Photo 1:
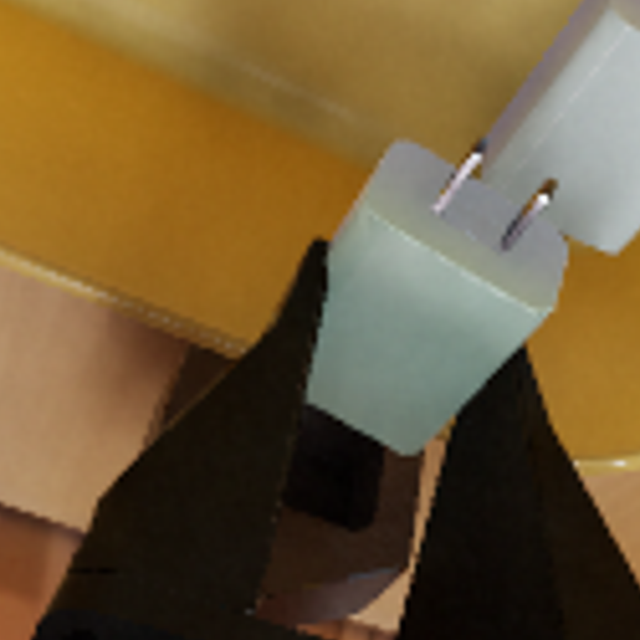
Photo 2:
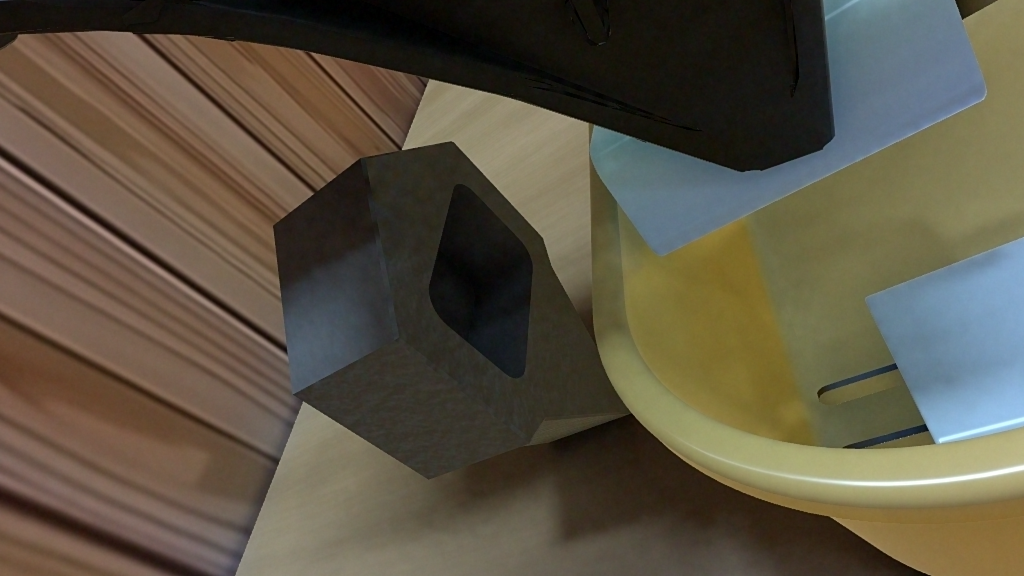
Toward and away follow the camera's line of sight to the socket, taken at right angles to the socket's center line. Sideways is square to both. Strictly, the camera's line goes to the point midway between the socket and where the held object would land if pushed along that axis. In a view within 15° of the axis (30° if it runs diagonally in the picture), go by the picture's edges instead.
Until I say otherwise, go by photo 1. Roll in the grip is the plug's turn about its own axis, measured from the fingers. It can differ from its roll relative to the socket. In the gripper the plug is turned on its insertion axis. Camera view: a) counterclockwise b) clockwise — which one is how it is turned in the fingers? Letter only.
b
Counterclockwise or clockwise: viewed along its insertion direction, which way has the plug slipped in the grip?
It has slipped clockwise in the grip.
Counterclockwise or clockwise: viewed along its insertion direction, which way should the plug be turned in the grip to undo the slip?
It should be turned counterclockwise in the grip.
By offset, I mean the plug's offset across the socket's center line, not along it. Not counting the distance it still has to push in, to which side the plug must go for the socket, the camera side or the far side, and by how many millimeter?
To the far side, 4.9 mm.
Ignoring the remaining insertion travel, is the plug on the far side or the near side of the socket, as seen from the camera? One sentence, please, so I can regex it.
It is on the near side.
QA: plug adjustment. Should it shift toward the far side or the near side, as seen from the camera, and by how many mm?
Far side, 4.9 mm
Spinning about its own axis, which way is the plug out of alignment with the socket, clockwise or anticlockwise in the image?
It's out clockwise.
